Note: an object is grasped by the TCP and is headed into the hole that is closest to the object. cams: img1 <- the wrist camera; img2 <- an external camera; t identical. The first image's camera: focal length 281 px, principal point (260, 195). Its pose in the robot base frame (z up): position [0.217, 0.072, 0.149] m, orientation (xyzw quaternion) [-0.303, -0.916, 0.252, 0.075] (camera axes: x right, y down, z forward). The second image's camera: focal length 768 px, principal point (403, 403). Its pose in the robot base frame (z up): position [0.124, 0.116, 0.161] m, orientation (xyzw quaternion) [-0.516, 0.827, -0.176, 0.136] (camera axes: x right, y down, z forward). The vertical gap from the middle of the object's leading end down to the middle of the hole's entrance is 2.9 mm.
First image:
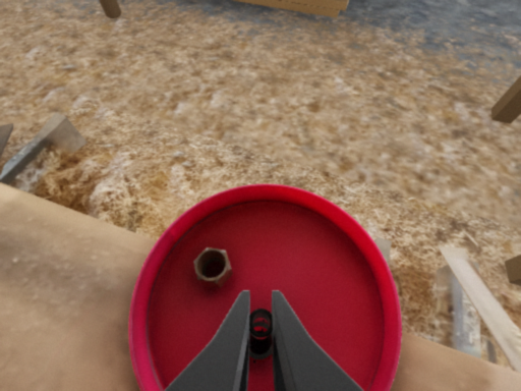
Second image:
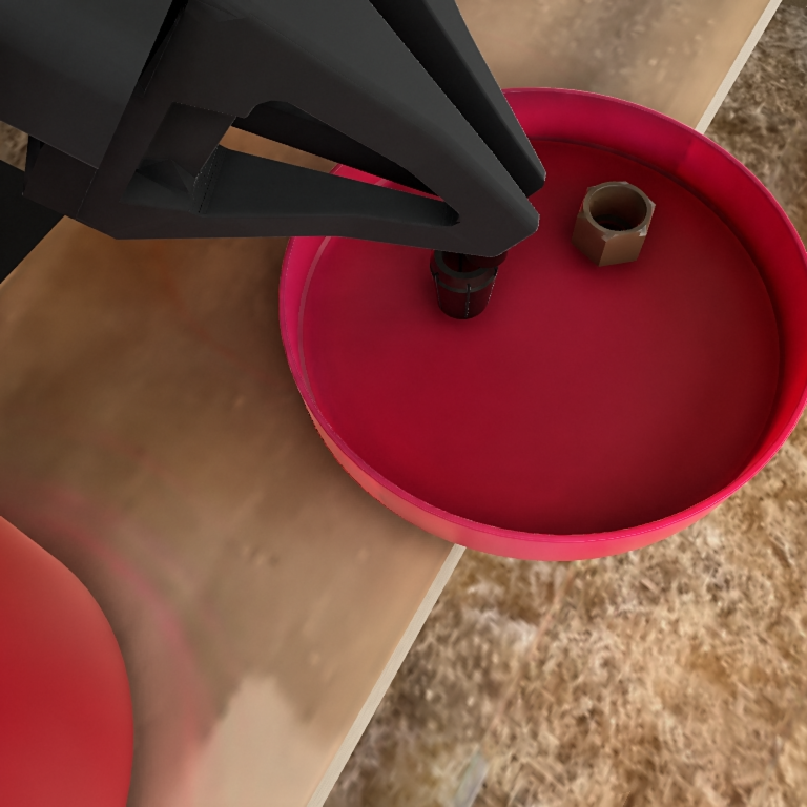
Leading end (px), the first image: (260, 326)
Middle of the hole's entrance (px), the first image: (259, 340)
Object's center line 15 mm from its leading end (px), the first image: (261, 322)
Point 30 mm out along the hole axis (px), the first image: (257, 334)
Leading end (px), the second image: (486, 251)
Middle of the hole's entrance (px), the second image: (464, 253)
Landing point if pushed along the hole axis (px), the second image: (485, 259)
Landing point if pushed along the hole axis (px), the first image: (260, 327)
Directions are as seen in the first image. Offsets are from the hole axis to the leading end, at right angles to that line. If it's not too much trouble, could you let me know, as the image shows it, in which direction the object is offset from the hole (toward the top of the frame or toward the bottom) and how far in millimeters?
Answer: Toward the top of the frame, 5 mm
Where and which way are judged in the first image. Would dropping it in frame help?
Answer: Yes
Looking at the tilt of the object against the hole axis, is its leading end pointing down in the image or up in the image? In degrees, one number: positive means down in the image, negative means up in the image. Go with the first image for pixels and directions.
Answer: -1
